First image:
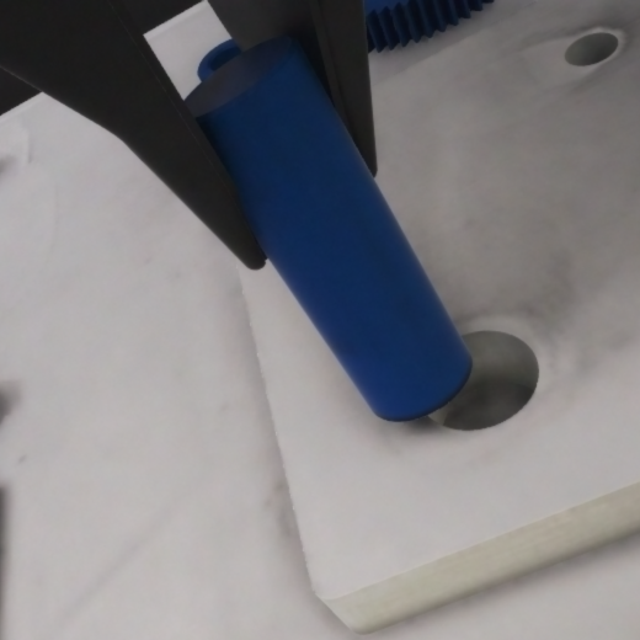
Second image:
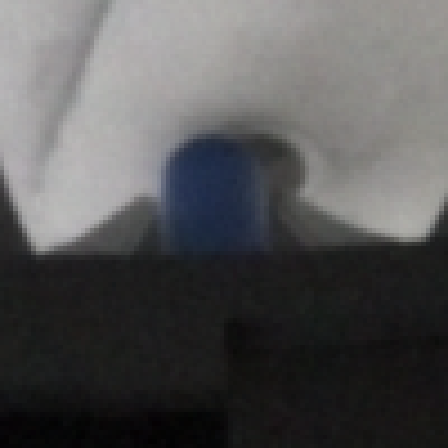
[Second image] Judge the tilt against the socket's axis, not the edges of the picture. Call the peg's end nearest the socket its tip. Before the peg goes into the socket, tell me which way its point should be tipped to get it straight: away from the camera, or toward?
Toward
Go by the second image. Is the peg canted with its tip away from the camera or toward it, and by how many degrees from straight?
Tip away from the camera, 14°
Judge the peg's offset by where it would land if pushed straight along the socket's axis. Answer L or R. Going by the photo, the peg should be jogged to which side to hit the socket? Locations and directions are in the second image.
R
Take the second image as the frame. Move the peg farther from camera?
Yes
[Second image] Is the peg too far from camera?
No
